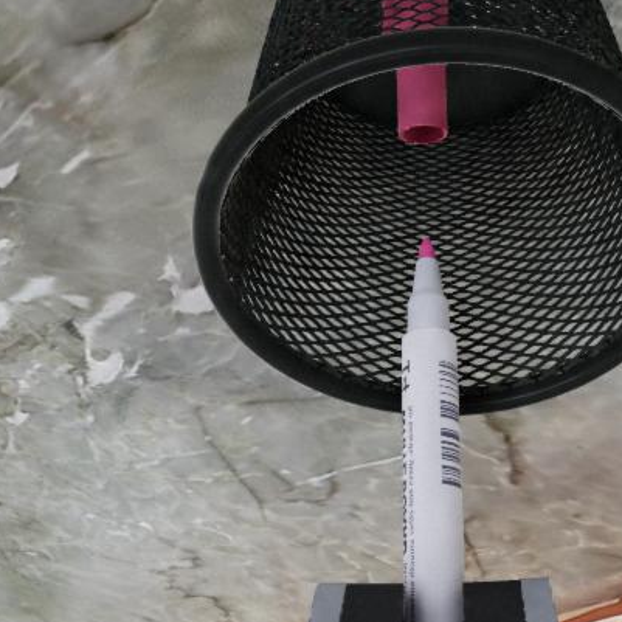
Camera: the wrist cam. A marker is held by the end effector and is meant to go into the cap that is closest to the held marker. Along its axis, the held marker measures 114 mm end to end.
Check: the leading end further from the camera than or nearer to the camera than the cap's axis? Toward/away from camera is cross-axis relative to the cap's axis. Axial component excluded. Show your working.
Leading end at (426, 238), cap at (423, 134)
Gap along the axis ≈ 23.3 mm
Pushed straight in, it lands at (423, 137)
Its miss has a component of 2.8 px further from the camera
Scale that way ≈ 1.85 px/mm
Offset = 2.8 / 1.85 = 1.5 mm
Answer: Further

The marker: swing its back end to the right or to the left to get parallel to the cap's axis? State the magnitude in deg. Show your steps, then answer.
Leading end at (426, 238)
50 mm back along its center line: (431, 464)
If it were straight, that would be at (433, 477)
The difference has a component of 1.6 px to the left
At about 5.19 px/mm, that's 1.6 / 5.19 = 0.3 mm
Its back end leans asin(0.3 / 50) = 0° that way
Answer: 0°

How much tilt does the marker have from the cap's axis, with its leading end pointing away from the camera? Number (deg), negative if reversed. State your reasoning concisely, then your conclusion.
If it were straight, the marker would be seen about 73° from end-on
It's seen about 56° from end-on
Its back end leans 73 - 56 = 17° nearer to the camera, so its leading end points further from the camera
Answer: 17
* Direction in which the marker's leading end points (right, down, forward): [-0.01, -0.88, 0.47]
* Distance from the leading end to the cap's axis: 1.5 mm
